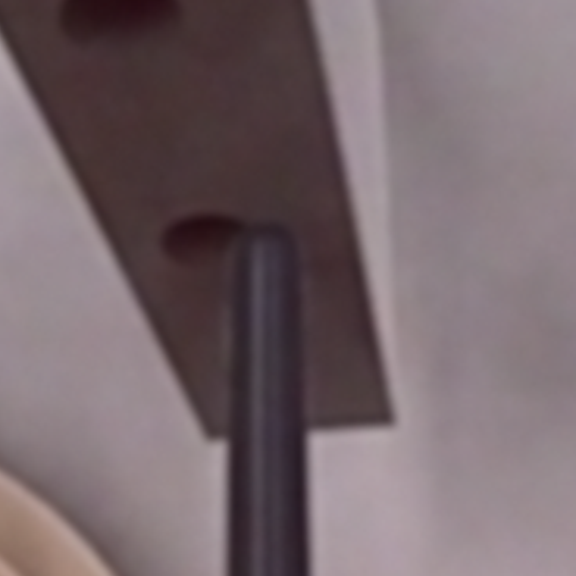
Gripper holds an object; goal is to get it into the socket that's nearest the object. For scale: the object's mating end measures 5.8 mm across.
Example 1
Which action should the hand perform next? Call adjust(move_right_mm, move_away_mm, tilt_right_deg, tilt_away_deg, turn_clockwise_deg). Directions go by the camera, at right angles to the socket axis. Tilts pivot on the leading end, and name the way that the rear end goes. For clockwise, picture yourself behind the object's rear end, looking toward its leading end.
adjust(-3.5, 6.5, -1, -25, 0)
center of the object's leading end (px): (266, 223)
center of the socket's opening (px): (209, 242)
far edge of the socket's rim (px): (209, 270)
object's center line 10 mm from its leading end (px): (267, 384)
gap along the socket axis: 3.4 mm
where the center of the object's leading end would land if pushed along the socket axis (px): (266, 181)
